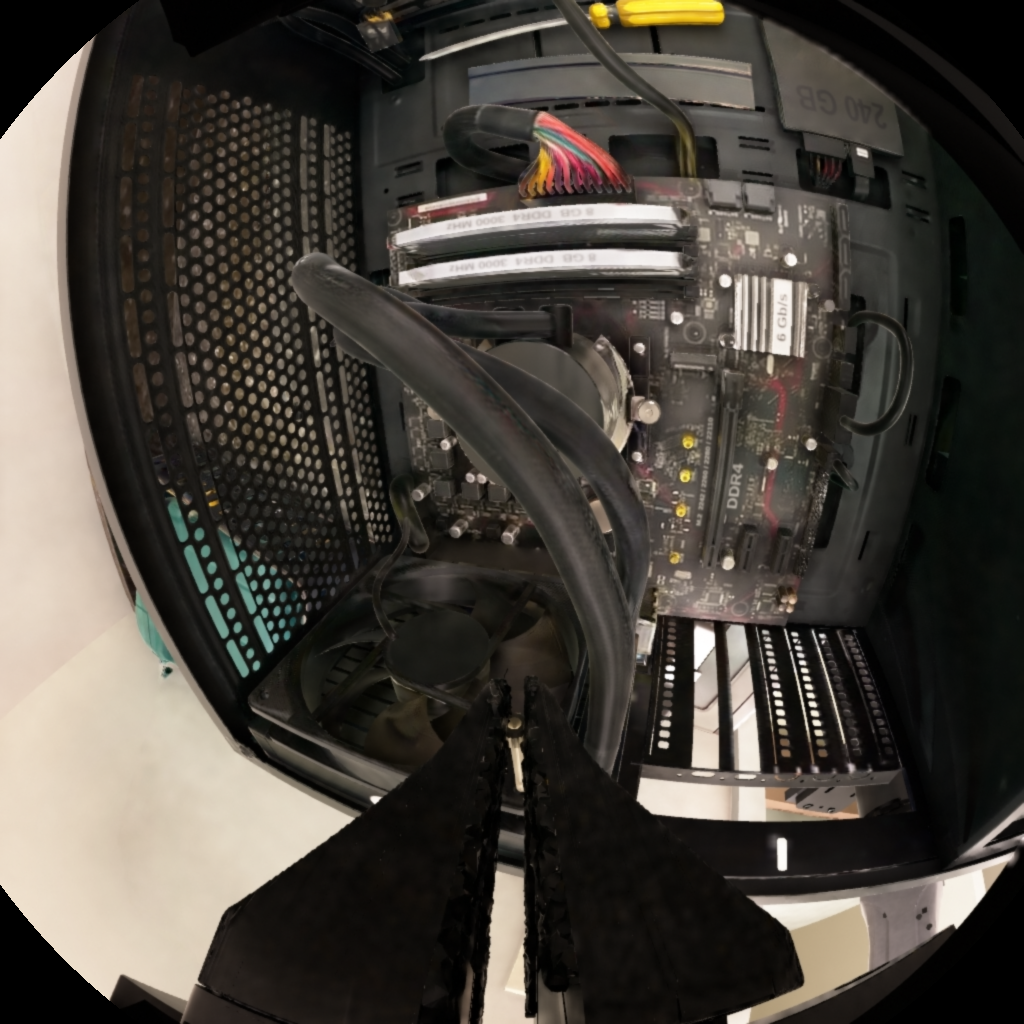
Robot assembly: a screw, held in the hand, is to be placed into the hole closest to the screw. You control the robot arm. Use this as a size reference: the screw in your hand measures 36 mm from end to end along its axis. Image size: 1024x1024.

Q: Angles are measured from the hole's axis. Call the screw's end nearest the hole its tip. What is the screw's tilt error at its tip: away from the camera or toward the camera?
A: The tip is off by 3° away from the camera.

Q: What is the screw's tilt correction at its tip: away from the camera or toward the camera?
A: The tip needs 3° toward the camera.

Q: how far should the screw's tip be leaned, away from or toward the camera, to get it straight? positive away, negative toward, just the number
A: -3°
